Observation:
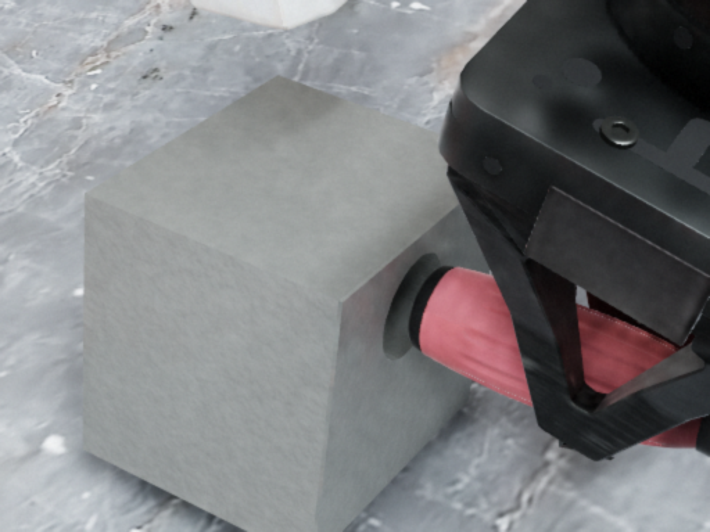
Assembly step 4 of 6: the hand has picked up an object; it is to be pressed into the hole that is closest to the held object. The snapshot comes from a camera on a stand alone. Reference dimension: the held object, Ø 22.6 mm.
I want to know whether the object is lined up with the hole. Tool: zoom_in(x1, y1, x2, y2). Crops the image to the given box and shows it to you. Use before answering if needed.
zoom_in(290, 140, 630, 480)
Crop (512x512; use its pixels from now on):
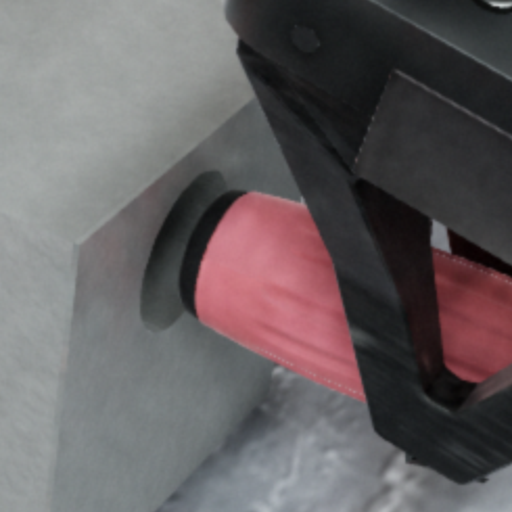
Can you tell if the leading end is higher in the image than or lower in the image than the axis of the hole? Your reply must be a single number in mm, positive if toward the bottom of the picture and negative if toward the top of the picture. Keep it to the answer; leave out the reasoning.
-2
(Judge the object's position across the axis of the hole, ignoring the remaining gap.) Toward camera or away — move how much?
1 mm away from the camera.
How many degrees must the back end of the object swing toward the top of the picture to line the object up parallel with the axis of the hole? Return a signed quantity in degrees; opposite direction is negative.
-1
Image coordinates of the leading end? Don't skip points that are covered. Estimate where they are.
x=201, y=246
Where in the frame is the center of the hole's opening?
x=184, y=251
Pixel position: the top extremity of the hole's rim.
x=218, y=171
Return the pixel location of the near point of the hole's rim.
x=155, y=239
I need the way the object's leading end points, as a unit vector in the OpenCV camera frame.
[-0.86, -0.34, 0.39]
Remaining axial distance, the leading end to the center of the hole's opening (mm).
2 mm
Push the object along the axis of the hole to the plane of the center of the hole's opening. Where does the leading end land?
x=185, y=240
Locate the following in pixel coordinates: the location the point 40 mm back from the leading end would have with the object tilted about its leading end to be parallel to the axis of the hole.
x=465, y=355
